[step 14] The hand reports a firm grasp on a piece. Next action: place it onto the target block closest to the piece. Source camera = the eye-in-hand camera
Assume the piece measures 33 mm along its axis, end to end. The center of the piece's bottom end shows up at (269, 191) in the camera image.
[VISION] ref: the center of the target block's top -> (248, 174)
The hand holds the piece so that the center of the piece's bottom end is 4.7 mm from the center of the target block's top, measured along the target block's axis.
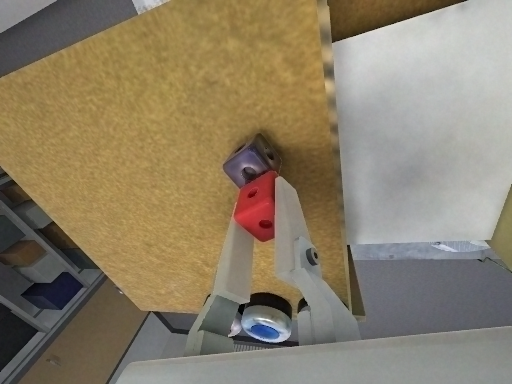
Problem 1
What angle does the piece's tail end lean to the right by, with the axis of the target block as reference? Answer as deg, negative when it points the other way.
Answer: +6.8

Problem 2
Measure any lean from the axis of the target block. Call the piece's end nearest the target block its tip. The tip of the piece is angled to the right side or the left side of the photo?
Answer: It is angled to the left side.

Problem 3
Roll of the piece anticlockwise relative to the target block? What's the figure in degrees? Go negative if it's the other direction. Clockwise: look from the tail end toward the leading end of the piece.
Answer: -0.6

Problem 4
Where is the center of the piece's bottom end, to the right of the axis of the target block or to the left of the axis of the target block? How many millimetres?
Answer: Right, 19.7 mm

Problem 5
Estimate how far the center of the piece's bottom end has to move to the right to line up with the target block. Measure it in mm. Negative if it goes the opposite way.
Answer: -19.7

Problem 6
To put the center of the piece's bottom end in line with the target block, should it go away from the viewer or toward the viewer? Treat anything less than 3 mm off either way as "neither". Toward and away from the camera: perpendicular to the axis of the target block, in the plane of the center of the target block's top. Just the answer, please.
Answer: Toward

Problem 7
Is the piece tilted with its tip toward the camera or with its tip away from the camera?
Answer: It's tilted 4.9° with its tip toward the camera.

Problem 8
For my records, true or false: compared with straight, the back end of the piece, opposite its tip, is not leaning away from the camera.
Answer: False
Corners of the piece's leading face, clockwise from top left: (239, 187), (273, 167), (298, 196), (265, 211)
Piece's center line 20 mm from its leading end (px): (267, 210)
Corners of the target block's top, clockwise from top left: (220, 168), (251, 146), (277, 179), (246, 197)
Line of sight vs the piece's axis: 41.2 deg
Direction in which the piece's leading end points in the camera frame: [0.11, -0.66, 0.75]
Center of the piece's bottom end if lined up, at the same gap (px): (247, 177)
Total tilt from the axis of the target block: 8.4 deg
